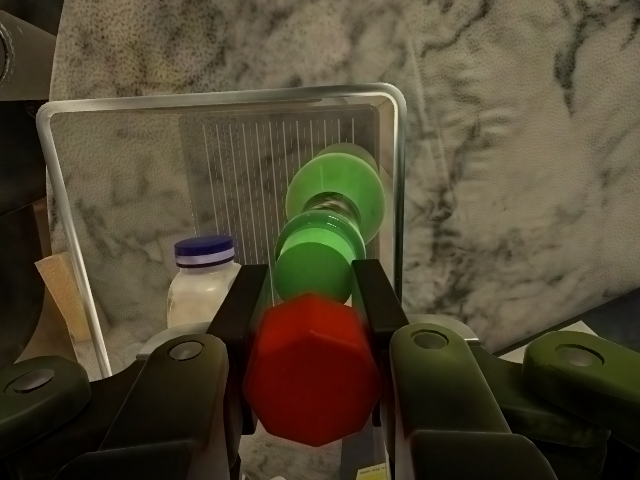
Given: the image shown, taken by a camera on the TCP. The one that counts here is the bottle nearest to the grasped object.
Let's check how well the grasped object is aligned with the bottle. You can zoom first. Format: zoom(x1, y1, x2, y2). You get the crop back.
zoom(200, 190, 470, 460)
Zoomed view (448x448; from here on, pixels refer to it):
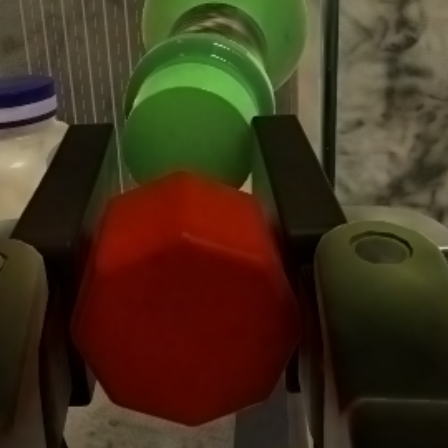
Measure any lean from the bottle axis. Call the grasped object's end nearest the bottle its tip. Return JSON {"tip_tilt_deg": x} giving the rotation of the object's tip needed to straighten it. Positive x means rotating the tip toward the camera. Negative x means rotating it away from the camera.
{"tip_tilt_deg": 2}
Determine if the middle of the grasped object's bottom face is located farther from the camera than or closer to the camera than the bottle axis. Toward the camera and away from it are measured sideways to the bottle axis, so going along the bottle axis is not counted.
farther
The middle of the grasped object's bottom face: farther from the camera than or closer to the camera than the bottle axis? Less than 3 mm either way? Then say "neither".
neither
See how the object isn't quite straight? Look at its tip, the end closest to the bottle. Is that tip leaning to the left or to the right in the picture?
Left
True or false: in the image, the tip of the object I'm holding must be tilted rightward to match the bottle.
True
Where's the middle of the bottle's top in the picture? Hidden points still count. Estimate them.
(187, 149)
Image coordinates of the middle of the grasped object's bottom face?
(186, 263)
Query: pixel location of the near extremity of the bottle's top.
(203, 87)
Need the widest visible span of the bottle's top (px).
135 px
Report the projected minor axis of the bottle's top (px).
122 px
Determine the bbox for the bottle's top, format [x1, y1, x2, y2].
[121, 85, 254, 210]
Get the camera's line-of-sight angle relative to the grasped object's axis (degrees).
33 degrees
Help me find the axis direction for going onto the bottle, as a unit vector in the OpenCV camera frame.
[0.11, -0.31, 0.95]
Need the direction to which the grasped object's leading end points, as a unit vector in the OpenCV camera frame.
[-0.02, -0.30, 0.95]
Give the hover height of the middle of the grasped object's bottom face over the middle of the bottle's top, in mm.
28.2 mm
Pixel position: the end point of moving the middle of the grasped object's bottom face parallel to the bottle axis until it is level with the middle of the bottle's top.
(208, 163)
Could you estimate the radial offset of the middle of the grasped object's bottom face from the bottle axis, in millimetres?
4.1 mm
